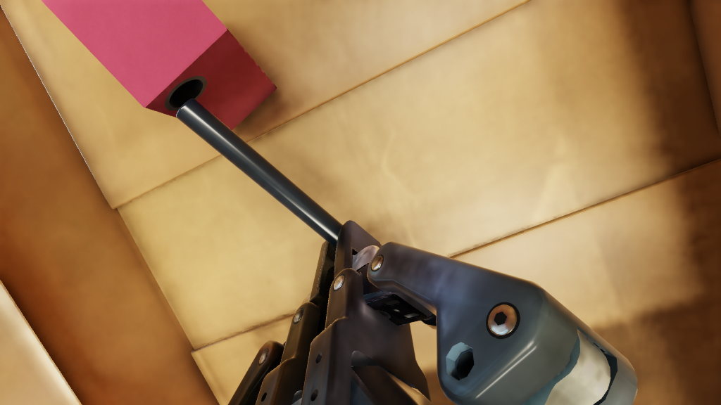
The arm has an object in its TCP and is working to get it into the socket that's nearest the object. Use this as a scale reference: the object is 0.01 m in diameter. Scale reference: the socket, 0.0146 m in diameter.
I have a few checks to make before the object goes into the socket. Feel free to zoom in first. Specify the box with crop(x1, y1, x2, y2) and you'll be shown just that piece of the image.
crop(120, 40, 260, 180)
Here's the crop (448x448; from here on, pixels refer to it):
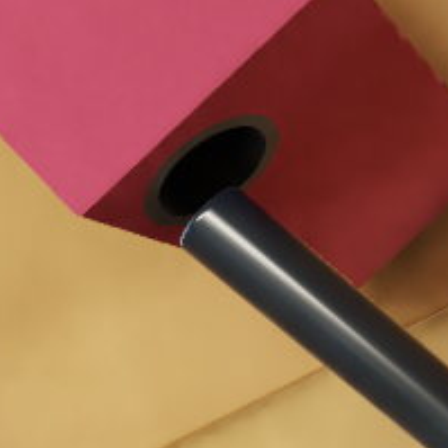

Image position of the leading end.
[209, 216]

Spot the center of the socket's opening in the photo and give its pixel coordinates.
[213, 171]

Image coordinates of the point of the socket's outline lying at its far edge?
[232, 193]

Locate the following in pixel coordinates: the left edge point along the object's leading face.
[179, 247]

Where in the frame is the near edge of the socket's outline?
[192, 147]

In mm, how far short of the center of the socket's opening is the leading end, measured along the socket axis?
3 mm

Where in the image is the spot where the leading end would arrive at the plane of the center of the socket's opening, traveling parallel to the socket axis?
[192, 199]

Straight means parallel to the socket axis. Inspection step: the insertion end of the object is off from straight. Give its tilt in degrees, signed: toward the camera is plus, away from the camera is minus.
9°

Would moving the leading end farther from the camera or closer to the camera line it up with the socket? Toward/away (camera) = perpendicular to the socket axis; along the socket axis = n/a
Closer

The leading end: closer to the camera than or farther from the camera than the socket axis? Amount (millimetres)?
2 mm farther

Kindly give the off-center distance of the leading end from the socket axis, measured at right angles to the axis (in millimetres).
5
